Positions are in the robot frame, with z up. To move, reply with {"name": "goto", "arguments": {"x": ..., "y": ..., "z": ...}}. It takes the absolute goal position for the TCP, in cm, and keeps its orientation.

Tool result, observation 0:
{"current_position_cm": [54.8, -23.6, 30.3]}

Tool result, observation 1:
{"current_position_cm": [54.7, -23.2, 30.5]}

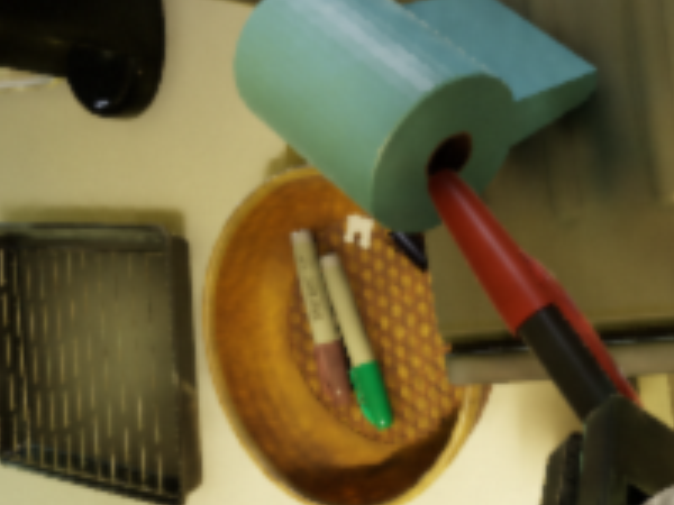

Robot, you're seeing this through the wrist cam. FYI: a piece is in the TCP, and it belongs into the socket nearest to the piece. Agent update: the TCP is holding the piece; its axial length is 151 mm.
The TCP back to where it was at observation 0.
{"name": "goto", "arguments": {"x": 54.8, "y": -23.6, "z": 30.3}}
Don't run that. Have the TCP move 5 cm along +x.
{"name": "goto", "arguments": {"x": 59.7, "y": -23.2, "z": 30.5}}
